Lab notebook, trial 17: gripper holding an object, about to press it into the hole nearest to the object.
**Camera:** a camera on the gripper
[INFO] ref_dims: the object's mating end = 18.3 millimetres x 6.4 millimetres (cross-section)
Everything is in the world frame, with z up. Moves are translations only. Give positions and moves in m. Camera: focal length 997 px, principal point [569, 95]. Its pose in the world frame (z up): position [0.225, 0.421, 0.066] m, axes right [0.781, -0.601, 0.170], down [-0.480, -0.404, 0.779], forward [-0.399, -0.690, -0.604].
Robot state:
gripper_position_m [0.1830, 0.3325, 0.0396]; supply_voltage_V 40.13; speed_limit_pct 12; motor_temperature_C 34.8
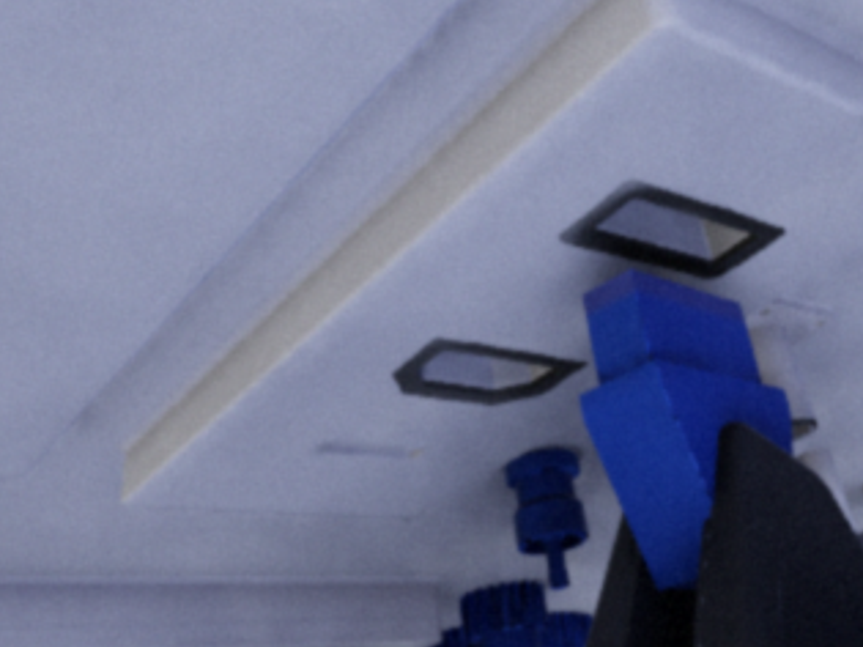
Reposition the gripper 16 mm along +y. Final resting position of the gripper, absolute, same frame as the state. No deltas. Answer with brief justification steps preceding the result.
Now at [0.1830, 0.3325, 0.0396]
Move by [0.0000, 0.0160, 0.0000]
x: 0.1830 + 0.0000 = 0.1830
y: 0.3325 + 0.0160 = 0.3485
z: 0.0396 + 0.0000 = 0.0396
=> [0.1830, 0.3485, 0.0396]
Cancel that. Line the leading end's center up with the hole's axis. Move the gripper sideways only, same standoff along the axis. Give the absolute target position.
[0.1848, 0.3296, 0.0396]
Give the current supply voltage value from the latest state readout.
40.13 V
